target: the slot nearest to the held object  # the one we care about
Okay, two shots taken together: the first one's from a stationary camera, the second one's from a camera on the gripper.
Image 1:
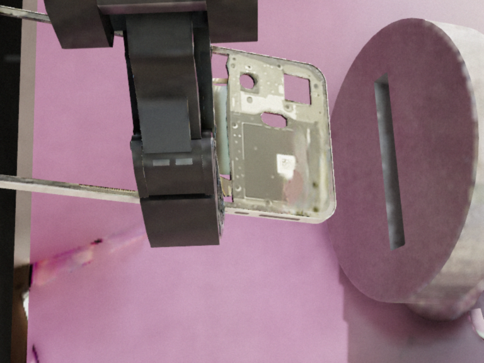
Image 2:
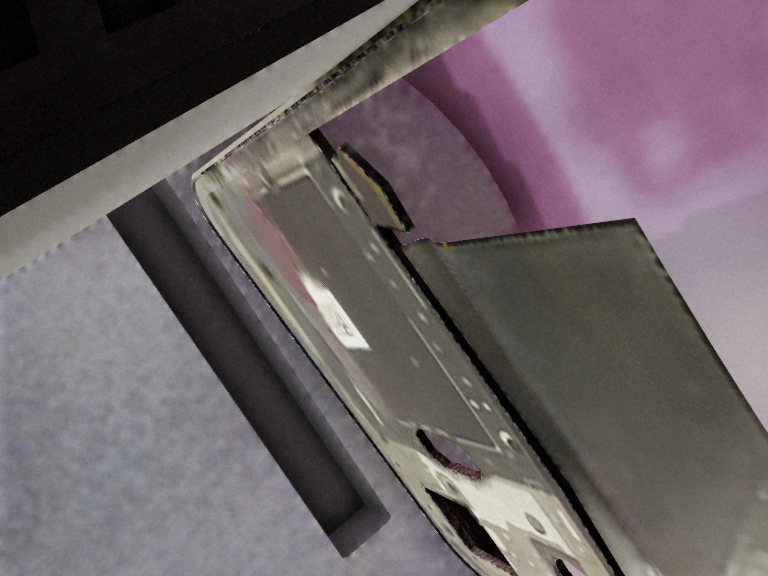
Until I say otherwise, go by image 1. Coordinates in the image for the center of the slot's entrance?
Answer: (388, 159)
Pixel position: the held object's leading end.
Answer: (328, 143)
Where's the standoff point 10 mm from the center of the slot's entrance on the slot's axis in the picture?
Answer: (369, 157)
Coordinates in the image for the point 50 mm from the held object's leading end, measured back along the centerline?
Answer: (225, 128)
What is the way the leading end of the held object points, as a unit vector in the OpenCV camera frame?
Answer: [0.92, 0.12, 0.38]
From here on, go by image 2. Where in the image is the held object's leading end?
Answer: (348, 381)
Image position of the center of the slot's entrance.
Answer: (247, 361)
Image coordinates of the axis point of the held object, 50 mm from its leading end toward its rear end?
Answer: (544, 424)
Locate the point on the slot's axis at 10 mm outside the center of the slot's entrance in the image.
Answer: (262, 362)
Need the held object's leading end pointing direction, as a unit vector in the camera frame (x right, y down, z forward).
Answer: [-0.42, 0.02, 0.91]
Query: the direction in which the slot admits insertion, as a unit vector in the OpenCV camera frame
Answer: [-0.40, 0.06, 0.91]
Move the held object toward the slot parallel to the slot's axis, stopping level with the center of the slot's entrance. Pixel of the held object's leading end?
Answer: (295, 373)
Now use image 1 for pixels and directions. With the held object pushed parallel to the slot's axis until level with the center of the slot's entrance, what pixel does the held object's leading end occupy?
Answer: (380, 149)
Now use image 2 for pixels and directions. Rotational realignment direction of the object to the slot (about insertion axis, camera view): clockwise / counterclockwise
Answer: clockwise
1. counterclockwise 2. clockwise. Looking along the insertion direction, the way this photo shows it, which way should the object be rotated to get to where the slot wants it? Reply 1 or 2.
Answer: 2
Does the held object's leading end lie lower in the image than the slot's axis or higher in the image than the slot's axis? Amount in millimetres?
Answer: Lower, 1.3 mm
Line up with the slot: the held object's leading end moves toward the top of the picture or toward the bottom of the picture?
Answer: Up
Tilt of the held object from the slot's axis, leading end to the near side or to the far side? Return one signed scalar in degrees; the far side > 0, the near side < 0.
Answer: -1
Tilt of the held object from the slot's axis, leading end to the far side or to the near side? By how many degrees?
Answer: Near side, 1°
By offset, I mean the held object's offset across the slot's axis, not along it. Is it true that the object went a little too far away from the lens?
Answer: Yes
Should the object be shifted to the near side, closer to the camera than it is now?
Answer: Yes
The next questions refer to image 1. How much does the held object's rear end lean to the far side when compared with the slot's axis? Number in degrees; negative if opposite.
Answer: 1
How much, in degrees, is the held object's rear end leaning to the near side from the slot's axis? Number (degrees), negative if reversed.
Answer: -1
